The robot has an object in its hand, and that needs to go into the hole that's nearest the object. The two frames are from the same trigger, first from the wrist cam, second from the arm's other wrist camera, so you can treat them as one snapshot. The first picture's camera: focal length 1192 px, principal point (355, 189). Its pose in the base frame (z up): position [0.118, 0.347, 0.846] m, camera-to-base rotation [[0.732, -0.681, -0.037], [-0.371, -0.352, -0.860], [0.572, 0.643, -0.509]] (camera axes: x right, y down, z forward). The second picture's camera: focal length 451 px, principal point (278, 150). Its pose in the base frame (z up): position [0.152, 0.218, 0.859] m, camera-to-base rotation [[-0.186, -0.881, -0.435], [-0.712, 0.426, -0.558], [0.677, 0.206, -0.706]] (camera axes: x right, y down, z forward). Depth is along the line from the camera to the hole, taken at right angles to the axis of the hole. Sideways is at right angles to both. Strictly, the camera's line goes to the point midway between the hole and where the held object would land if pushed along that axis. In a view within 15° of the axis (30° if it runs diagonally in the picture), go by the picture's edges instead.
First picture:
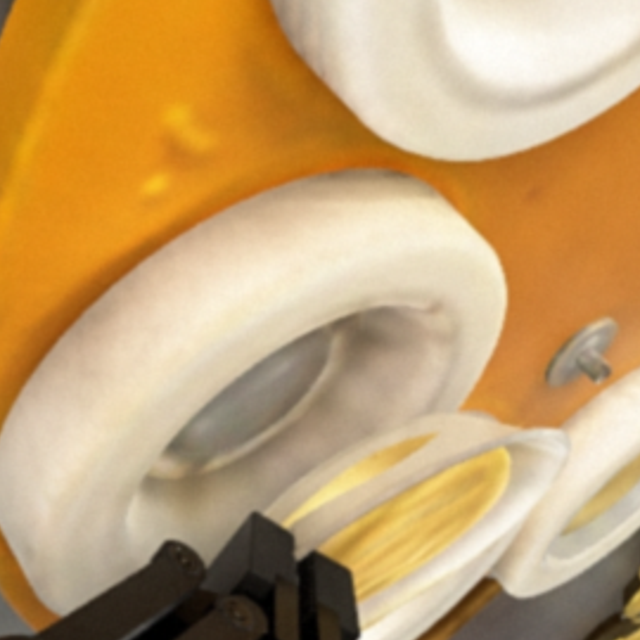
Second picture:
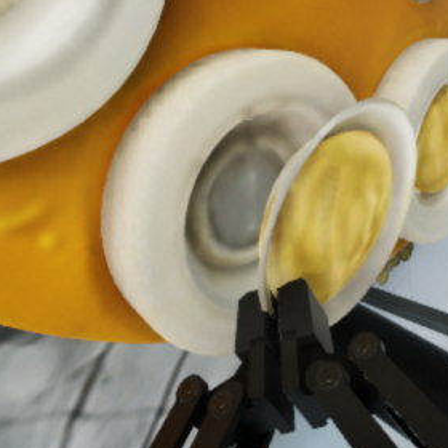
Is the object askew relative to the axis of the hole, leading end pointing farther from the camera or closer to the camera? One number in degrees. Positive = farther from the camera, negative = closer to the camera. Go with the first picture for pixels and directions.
-3
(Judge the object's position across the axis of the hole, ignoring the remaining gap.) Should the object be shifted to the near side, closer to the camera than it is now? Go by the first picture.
Yes
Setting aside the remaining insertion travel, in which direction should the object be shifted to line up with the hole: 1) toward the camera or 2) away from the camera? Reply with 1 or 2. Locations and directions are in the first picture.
1
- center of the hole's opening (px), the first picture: (295, 443)
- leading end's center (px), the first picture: (357, 488)
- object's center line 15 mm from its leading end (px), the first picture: (398, 559)
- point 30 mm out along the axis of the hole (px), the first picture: (389, 572)
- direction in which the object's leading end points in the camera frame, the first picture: [-0.49, -0.73, 0.48]
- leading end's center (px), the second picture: (314, 203)
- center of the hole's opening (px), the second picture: (276, 209)
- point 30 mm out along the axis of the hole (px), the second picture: (346, 240)
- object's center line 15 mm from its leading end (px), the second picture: (352, 222)
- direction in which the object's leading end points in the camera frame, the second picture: [-0.71, -0.30, 0.64]
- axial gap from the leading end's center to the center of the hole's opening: 13 mm
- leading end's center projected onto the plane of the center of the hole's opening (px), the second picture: (287, 193)
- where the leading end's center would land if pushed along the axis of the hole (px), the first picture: (319, 437)
